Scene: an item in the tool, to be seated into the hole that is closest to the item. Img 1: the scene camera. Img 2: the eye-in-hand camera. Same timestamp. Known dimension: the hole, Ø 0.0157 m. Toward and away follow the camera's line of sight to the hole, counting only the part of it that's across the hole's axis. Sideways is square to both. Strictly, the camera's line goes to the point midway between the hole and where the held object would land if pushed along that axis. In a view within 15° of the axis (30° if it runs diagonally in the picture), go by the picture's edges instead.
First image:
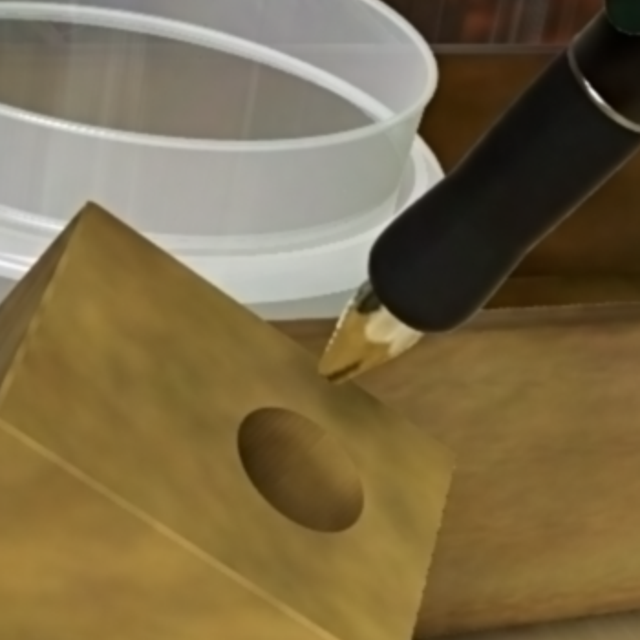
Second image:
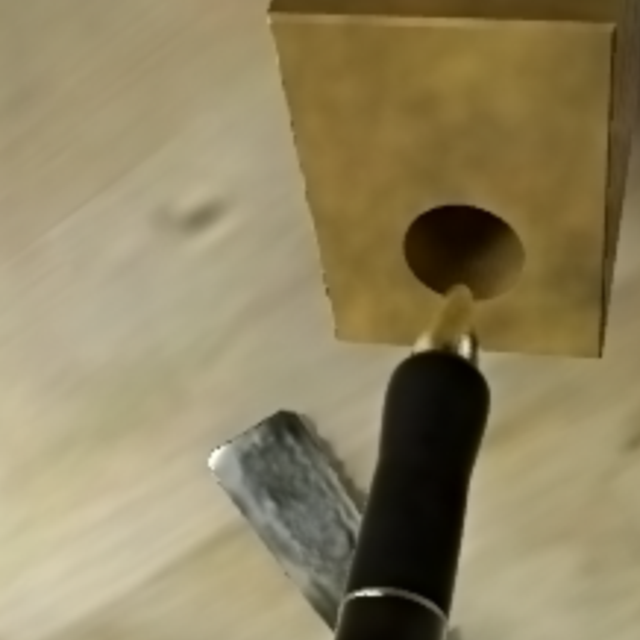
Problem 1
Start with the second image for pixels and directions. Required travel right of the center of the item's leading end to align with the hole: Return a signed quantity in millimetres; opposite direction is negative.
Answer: -0.4

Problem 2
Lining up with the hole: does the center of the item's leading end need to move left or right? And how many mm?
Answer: Left, 0.4 mm

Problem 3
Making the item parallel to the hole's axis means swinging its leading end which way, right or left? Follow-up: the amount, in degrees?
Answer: 0°

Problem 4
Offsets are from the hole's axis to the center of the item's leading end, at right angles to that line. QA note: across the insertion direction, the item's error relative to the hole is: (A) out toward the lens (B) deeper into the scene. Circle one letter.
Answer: A

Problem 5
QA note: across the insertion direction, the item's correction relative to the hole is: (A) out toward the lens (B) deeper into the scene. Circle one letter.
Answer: B

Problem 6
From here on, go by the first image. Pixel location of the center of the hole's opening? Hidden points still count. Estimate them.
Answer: (301, 469)

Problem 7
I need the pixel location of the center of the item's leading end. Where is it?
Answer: (328, 374)

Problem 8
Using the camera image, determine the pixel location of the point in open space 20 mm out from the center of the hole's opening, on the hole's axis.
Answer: (414, 356)

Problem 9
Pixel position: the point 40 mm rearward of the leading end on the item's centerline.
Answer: (573, 126)

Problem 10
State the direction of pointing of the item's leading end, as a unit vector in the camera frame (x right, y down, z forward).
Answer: [-0.64, 0.54, 0.55]

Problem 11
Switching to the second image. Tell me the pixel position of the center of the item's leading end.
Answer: (459, 291)

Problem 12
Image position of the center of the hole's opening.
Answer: (464, 254)

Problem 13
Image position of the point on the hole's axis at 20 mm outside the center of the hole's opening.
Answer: (439, 374)

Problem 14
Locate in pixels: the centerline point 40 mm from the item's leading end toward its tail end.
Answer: (404, 567)

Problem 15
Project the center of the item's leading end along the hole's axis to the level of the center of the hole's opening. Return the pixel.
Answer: (473, 226)

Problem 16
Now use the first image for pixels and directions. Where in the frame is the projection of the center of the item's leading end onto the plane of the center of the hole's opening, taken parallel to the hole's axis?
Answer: (267, 435)
